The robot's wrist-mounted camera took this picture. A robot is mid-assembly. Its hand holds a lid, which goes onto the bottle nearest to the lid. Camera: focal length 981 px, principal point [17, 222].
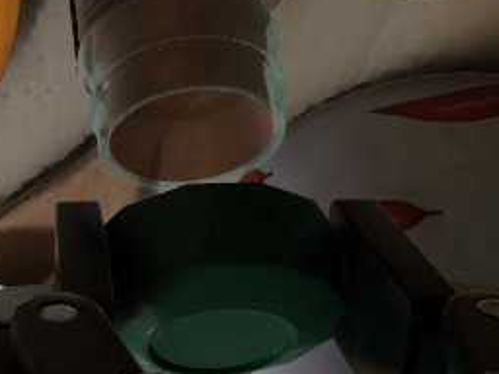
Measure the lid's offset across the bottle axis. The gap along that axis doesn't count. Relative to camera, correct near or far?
Far
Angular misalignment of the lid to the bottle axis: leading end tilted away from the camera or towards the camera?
Away
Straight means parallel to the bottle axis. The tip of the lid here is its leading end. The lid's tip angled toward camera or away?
away
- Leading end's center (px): [208, 251]
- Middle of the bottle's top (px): [191, 142]
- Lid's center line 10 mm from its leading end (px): [215, 303]
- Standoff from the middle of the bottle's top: 26 mm
